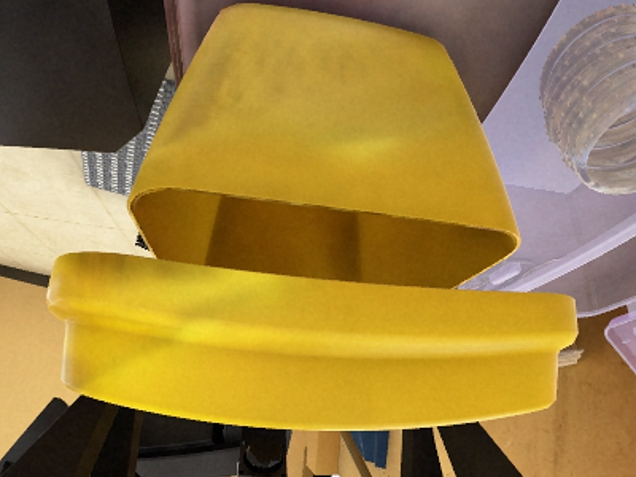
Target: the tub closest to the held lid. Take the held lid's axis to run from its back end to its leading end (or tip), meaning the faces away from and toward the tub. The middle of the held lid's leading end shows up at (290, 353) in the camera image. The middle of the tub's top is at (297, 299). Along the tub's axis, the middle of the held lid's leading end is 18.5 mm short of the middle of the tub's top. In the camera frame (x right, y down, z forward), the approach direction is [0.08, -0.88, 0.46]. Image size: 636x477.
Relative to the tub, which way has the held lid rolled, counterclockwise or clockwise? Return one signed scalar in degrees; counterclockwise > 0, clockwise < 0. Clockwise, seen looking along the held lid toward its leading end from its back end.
-1
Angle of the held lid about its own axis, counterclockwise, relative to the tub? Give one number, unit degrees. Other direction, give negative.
-1
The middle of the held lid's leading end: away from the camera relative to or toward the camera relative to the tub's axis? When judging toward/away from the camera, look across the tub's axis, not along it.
toward
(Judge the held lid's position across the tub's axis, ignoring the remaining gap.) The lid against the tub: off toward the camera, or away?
toward the camera
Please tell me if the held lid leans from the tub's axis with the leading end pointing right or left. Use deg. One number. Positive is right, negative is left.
0
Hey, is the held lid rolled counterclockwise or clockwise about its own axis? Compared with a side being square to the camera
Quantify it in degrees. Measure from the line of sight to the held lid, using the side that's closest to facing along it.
clockwise, 8°
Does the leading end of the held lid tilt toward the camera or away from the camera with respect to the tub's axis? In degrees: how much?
away, 2°
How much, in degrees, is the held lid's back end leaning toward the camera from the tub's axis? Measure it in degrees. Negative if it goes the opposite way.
+2
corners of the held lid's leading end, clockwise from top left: (14, 224), (607, 289), (361, 376), (171, 358)
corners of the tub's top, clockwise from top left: (106, 173), (545, 231), (360, 335), (191, 319)
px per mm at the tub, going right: 3.1
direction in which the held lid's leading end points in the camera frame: [0.08, -0.86, 0.50]
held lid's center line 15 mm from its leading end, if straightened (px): (286, 404)
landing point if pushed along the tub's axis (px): (294, 292)
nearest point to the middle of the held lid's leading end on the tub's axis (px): (293, 356)
